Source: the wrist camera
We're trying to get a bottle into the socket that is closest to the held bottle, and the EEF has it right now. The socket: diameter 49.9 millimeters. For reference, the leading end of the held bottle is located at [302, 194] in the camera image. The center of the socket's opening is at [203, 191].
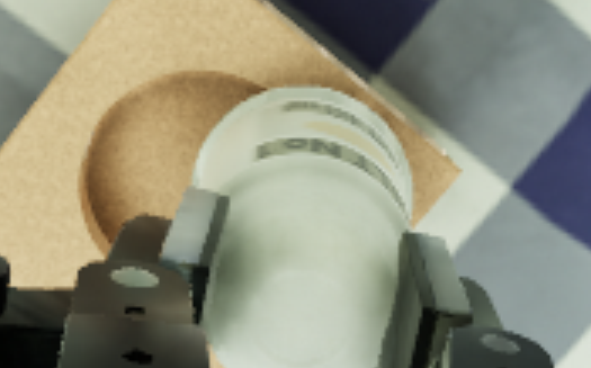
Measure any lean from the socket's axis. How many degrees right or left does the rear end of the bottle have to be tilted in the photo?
4° right.

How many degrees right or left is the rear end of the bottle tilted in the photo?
4° left.
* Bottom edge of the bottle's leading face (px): [305, 297]
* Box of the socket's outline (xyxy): [79, 70, 323, 304]
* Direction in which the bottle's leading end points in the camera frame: [-0.06, -0.31, 0.95]
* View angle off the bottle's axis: 14 degrees

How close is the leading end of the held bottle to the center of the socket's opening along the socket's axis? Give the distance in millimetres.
Unclear when looking along the axis: roughly 0 to 7 mm. A look from the side would settle it.
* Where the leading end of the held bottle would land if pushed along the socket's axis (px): [301, 191]
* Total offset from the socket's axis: 20 mm
